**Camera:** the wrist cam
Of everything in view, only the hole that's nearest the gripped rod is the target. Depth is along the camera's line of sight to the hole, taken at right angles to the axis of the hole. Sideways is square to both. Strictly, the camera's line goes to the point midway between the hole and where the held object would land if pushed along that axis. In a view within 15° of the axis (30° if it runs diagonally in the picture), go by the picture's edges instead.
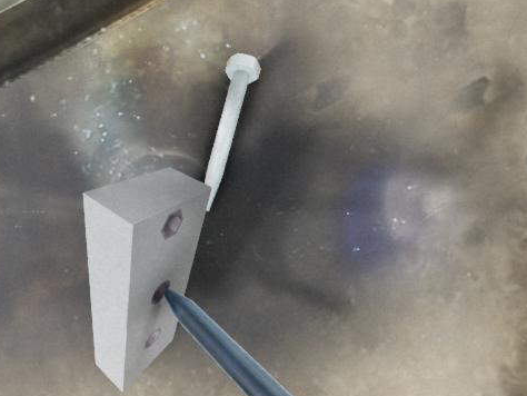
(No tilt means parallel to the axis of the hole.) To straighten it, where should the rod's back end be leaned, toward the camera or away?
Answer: It should be leaned away from the camera.

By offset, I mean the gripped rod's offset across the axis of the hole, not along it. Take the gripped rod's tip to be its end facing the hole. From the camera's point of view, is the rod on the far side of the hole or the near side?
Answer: The near side

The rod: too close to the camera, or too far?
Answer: Too close

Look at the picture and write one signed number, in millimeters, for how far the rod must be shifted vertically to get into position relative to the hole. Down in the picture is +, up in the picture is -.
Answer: +2.9 mm

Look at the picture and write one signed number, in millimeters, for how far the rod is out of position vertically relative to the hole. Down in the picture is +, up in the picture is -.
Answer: -2.9 mm

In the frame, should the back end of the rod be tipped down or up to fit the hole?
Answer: up
